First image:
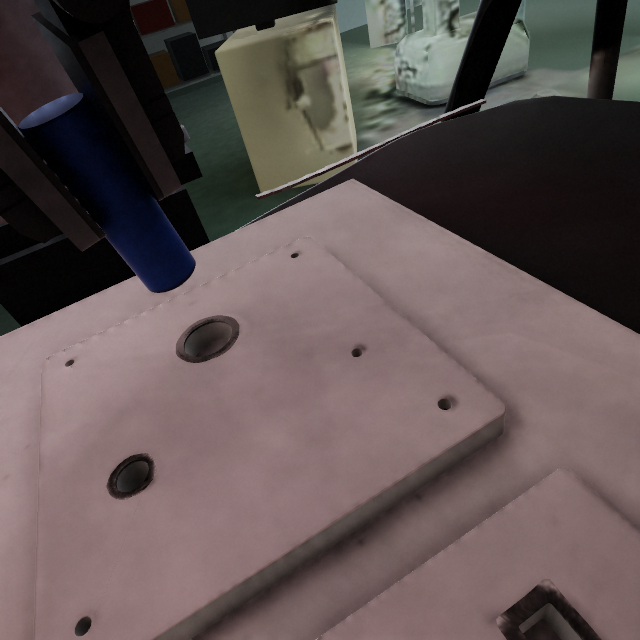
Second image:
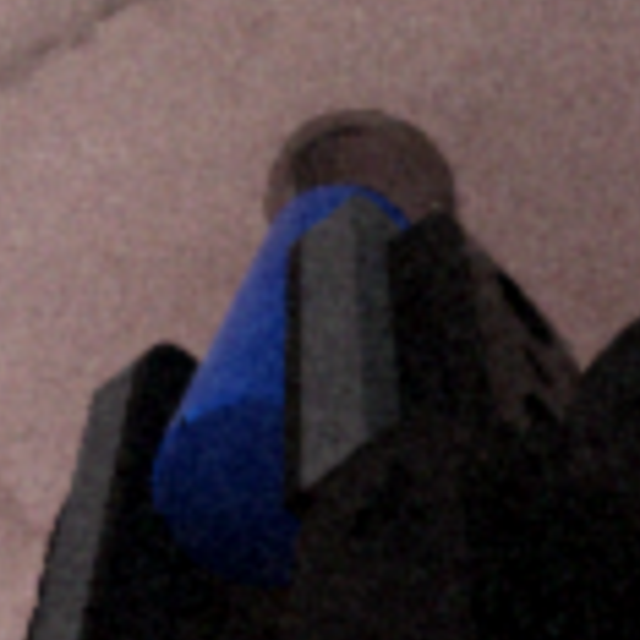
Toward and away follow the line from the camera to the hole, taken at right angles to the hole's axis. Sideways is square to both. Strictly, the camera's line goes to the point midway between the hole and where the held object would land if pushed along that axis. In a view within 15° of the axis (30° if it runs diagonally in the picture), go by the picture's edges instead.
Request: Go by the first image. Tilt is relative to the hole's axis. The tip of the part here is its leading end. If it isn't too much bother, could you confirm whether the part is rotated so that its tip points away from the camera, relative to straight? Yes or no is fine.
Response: Yes
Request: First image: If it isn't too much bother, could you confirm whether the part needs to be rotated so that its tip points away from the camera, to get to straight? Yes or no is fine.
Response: No
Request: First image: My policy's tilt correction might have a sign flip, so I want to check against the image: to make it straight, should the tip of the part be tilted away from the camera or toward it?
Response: The tip should be tilted toward the camera.
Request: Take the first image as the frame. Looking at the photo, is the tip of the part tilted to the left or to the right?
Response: To the right.
